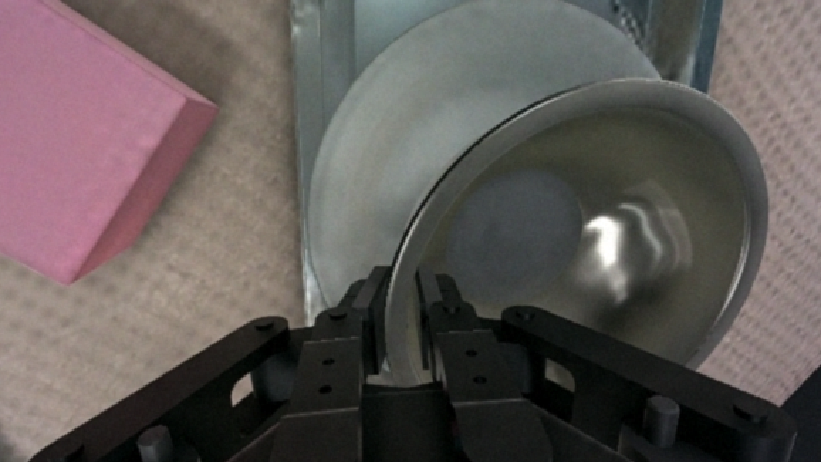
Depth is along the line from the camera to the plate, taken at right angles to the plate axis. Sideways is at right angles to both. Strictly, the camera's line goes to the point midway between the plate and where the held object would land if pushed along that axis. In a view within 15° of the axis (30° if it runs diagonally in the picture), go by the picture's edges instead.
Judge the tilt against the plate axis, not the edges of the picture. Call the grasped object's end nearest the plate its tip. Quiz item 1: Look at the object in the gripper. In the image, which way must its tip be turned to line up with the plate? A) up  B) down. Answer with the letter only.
B
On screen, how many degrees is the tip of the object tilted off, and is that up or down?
8°, up
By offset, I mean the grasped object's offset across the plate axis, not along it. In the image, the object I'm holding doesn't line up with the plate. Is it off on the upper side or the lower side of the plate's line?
lower
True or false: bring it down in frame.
False
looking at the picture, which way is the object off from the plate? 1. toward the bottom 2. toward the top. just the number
1
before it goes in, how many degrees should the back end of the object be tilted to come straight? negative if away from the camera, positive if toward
+5°
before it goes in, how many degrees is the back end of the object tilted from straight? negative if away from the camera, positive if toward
-5°
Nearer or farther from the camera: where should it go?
farther
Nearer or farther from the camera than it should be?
nearer
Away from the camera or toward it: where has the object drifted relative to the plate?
Toward it
